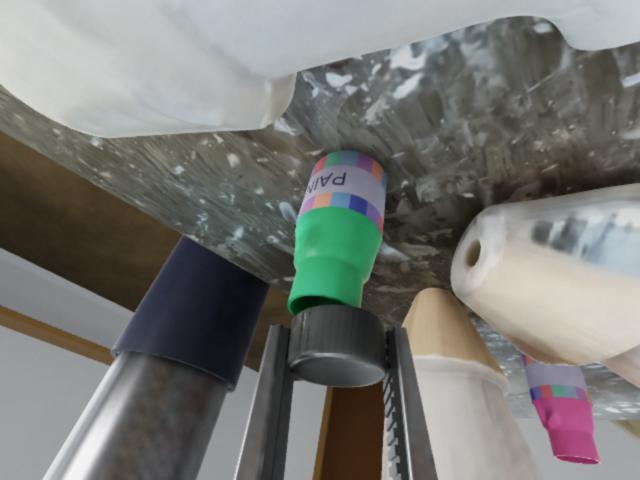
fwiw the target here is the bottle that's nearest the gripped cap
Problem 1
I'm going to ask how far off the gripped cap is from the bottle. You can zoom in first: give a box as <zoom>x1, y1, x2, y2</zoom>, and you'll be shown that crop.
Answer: <zoom>250, 220, 450, 420</zoom>
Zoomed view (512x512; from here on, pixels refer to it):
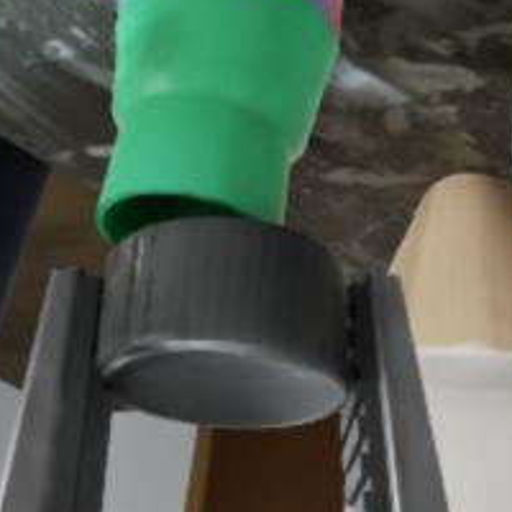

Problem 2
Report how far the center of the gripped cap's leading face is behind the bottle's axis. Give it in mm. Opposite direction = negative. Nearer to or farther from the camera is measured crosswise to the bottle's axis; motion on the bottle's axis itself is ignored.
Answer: 3.4

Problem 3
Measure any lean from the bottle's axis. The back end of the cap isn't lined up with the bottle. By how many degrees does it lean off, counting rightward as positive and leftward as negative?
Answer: +6°

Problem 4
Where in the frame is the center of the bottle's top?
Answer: [186, 237]

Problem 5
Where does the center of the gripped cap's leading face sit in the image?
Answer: [225, 273]

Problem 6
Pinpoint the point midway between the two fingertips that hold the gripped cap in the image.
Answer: [224, 307]

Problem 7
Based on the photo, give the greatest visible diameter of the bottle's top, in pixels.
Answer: 188

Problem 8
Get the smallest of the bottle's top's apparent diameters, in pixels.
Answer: 82

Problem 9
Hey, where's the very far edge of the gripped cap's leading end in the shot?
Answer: [215, 317]

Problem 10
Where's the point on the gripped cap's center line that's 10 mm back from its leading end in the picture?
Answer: [223, 339]

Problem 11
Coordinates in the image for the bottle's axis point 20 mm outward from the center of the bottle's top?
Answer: [159, 373]

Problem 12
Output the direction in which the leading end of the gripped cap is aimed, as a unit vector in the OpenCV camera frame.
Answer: [0.07, -0.76, 0.64]

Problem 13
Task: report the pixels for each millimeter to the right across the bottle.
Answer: 6.7

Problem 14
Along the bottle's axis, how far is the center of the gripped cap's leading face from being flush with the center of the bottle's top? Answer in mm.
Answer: 2.8 mm

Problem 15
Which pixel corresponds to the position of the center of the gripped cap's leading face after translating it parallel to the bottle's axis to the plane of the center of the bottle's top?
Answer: [228, 255]
